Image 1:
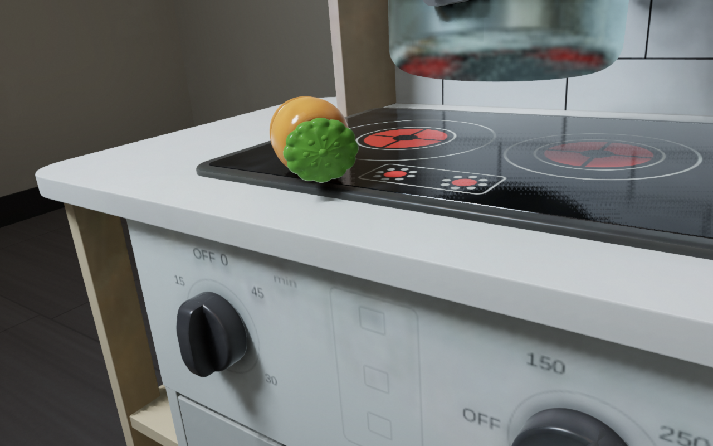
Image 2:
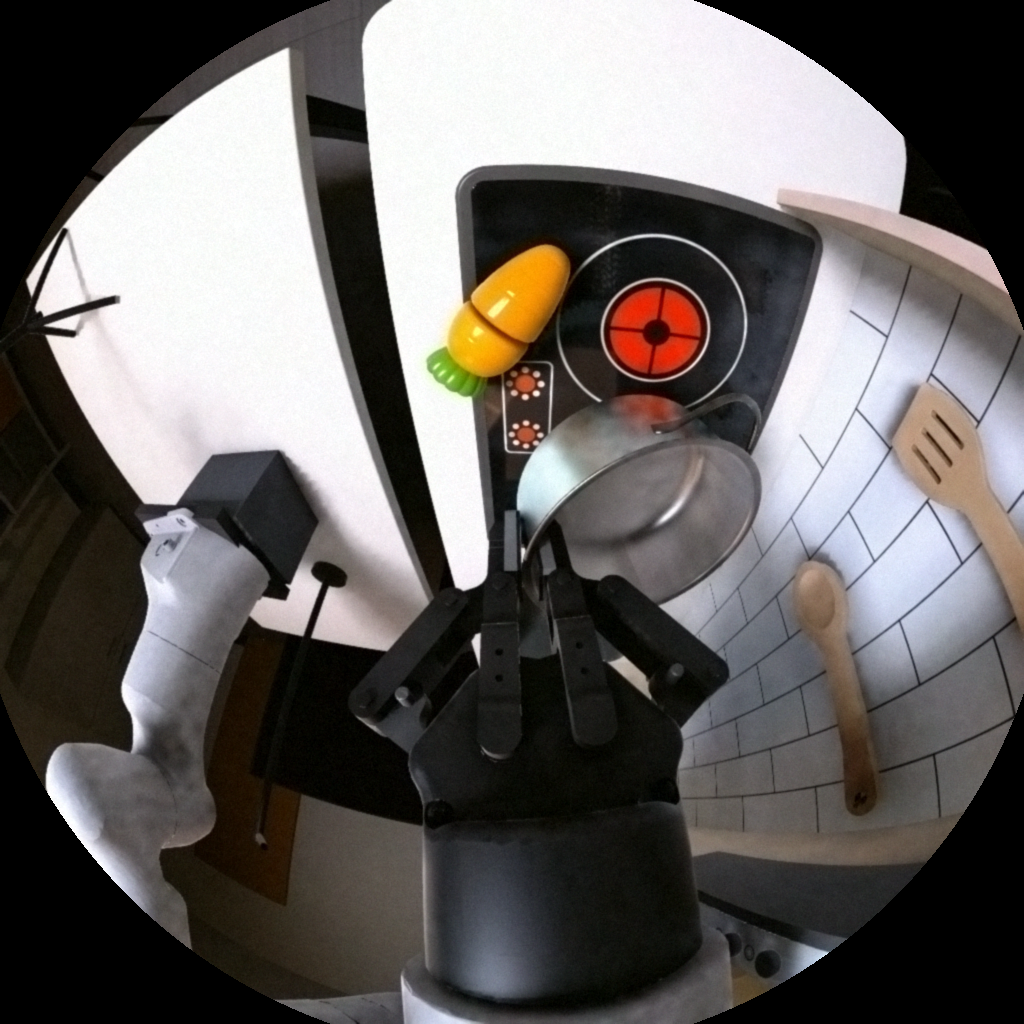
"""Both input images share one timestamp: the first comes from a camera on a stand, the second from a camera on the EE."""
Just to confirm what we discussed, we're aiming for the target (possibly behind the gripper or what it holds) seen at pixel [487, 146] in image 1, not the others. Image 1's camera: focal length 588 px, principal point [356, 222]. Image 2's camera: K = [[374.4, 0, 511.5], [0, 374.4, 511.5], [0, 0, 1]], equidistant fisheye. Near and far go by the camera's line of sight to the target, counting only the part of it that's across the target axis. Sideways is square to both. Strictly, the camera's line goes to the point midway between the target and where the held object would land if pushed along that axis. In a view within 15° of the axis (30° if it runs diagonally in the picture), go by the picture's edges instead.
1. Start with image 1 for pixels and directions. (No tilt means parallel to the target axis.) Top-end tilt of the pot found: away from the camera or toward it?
The top end is tilted 14° away from the camera.
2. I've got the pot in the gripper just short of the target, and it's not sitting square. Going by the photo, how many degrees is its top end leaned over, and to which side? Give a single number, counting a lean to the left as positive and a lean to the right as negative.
-2°
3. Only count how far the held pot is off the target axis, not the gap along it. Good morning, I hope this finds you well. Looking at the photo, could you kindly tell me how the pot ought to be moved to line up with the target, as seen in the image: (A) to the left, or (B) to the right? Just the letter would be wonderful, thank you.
A
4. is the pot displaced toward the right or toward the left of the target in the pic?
toward the right
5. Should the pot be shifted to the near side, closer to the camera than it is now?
No
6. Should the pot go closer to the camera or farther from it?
Farther
